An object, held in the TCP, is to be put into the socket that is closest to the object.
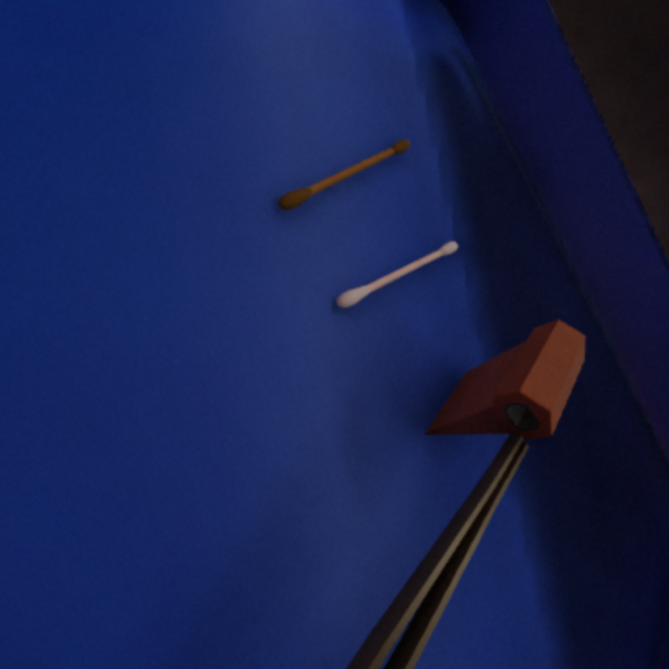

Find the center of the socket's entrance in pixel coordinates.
x=521, y=417

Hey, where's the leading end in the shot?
x=518, y=441

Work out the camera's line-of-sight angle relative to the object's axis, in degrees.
54

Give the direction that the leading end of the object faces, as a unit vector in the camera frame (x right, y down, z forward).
[0.54, -0.55, 0.64]

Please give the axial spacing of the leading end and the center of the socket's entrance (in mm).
3.5

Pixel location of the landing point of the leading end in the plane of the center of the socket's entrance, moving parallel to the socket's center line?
x=523, y=432

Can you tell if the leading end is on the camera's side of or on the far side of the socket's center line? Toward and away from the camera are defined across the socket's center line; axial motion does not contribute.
Far side

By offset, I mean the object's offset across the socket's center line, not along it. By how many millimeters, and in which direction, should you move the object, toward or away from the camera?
5.7 mm toward the camera

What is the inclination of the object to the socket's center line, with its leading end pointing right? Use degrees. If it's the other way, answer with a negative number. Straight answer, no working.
4

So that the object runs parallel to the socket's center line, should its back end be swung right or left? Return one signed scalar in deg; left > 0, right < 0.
-4
